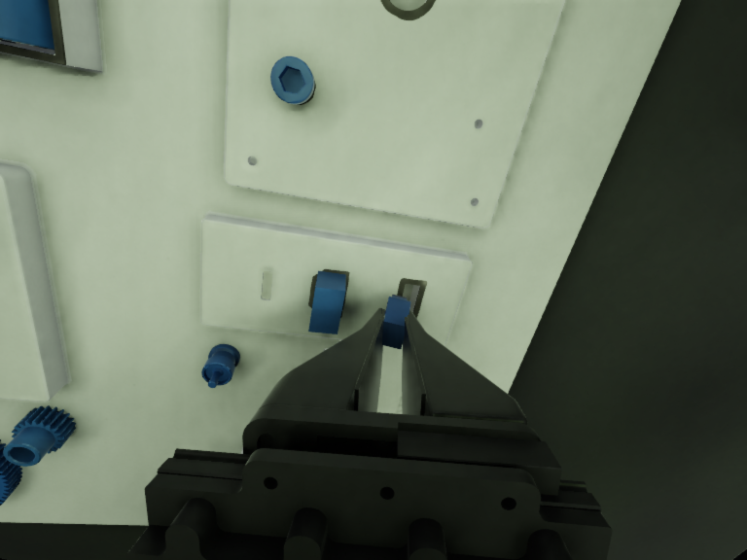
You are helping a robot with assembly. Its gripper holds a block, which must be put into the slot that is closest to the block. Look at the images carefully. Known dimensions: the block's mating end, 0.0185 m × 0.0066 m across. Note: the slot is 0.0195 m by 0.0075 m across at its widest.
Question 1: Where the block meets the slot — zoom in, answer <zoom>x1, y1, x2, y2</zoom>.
<zoom>320, 240, 460, 380</zoom>
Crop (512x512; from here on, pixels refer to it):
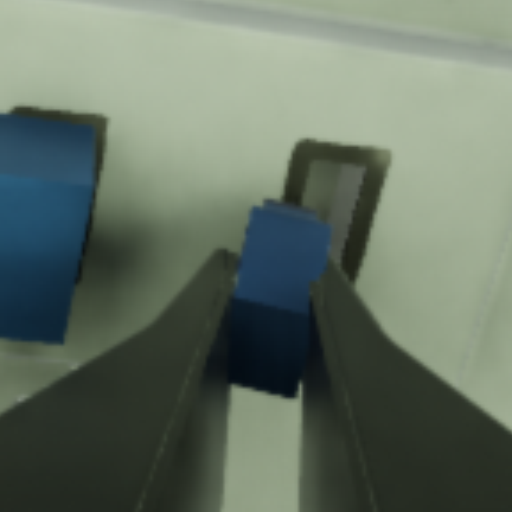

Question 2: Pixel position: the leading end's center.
(274, 273)

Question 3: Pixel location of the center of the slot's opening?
(322, 230)

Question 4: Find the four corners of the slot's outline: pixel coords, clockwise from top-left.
(311, 158), (369, 166), (332, 298), (277, 292)

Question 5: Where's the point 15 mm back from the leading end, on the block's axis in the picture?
(269, 314)

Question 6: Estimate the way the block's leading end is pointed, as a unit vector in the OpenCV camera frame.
[0.09, -0.22, 0.97]

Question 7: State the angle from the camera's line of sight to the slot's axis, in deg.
31

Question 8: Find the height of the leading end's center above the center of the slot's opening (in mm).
5

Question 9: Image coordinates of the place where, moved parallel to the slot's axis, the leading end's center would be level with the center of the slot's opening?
(268, 252)

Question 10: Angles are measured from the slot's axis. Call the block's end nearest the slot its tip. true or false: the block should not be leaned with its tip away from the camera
true

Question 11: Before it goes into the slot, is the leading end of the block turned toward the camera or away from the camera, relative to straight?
away

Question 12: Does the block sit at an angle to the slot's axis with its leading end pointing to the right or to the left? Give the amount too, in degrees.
6° right

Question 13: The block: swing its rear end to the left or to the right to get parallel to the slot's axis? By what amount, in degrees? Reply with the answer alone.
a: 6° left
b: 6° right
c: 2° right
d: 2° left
b

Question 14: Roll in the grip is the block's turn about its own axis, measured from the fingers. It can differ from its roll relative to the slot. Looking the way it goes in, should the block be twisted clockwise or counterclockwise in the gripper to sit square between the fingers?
It should be twisted counterclockwise in the gripper.
